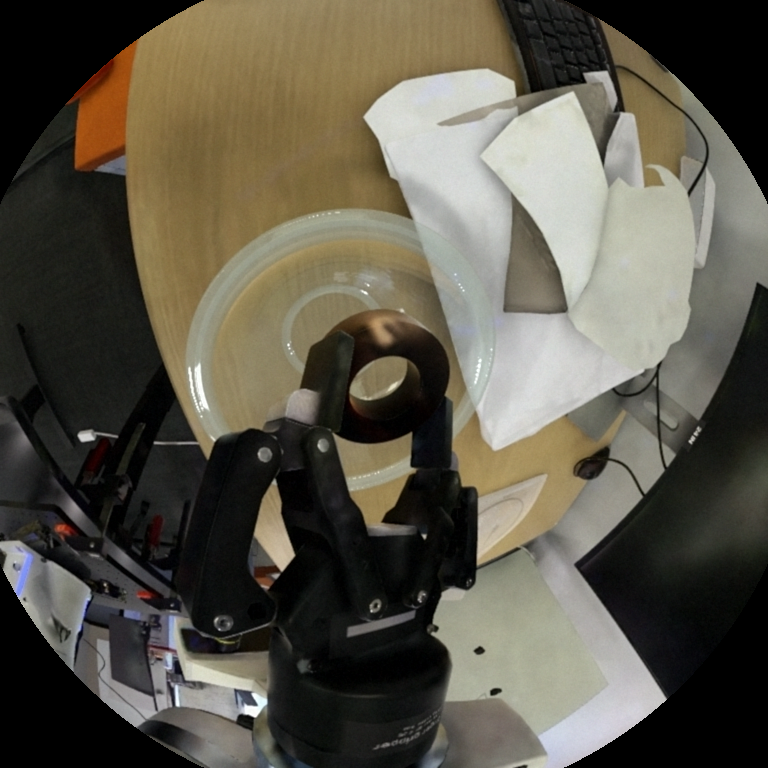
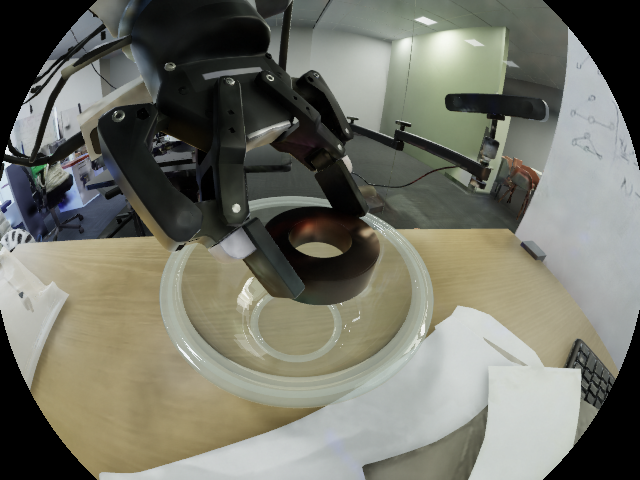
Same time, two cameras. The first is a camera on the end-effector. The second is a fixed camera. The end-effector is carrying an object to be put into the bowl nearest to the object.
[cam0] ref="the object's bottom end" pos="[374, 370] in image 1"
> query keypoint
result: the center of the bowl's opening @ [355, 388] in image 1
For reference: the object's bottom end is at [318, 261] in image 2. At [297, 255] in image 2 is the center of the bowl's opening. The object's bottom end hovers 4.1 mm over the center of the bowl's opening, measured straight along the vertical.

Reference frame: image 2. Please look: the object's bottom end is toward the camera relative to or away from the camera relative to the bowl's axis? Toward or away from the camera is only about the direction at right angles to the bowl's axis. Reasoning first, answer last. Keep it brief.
Image 2: leading end at [318, 261], bowl at [297, 255]
Image 1: leading end at [374, 370], bowl at [355, 388]
Let g be the gap along the axis, d the offset away from image 2's camera, and s the offset to the right in image 2
s ≈ 12.9 mm
In image 2 it looks -2.7 mm out along the axis: 0.76 g + 0.65 d - 0.04 s = -2.7
In image 1 it looks 12.6 mm across the axis (right is positive): -0.92 d + 0.4 s = 12.6
Solving: g = 4.0 mm, d = -8.1 mm
Answer: toward
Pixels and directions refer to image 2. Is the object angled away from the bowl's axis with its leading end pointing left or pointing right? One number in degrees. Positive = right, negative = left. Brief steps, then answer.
Leading end at [318, 261]
10 mm back along its center line: [319, 248]
If it were straight, that would be at [319, 247]
The difference has a component of 0.1 px left
At about 1.76 px/mm, that's 0.1 / 1.76 = 0.1 mm
Its rear end leans asin(0.1 / 10) = 1° that way, so its leading end points right
Answer: 1
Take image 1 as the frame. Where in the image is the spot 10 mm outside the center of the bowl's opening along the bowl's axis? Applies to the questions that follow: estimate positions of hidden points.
[359, 399]
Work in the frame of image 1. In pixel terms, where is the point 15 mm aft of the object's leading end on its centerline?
[384, 386]
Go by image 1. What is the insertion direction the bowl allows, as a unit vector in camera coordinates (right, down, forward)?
[-0.29, -0.52, 0.81]
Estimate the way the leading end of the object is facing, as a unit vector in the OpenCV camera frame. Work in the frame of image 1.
[-0.31, -0.52, 0.80]
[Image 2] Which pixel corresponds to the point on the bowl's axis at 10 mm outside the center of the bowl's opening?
[297, 243]
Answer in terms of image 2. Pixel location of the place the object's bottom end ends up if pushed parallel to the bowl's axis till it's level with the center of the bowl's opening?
[317, 266]
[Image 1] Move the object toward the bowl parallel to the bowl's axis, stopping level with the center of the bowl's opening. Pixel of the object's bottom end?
[372, 367]
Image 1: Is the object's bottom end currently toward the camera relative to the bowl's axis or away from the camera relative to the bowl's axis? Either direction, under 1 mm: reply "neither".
toward
